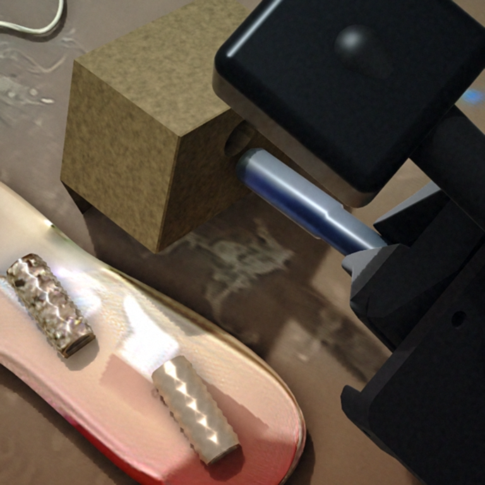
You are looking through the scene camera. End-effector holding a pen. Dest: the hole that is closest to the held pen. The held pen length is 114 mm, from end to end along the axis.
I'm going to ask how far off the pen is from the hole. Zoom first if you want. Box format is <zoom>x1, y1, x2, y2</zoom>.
<zoom>190, 110, 380, 300</zoom>
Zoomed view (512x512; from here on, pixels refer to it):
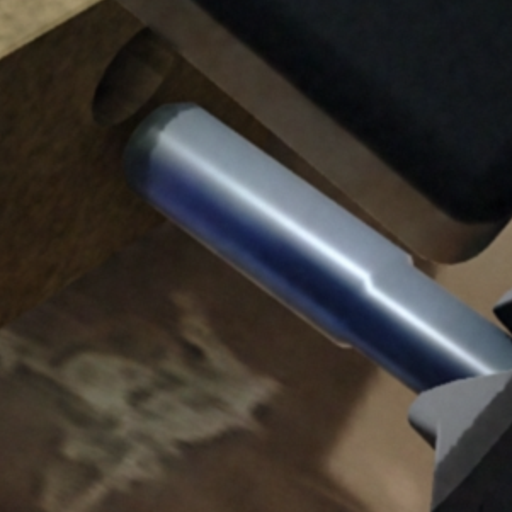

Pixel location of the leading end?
[150, 137]

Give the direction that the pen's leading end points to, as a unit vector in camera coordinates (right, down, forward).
[-0.73, -0.56, 0.39]

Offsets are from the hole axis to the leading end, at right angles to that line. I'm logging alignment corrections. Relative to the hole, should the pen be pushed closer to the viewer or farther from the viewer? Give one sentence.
It should be pushed closer to the viewer.

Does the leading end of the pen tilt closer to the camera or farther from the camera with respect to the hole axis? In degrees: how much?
farther, 1 degree

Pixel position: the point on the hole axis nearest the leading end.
[152, 85]

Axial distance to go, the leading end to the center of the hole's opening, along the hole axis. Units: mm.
3 mm

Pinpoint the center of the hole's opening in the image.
[135, 73]

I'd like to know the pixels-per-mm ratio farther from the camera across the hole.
3.6

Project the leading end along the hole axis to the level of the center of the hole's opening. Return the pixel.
[133, 125]

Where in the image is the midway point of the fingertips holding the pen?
[491, 391]
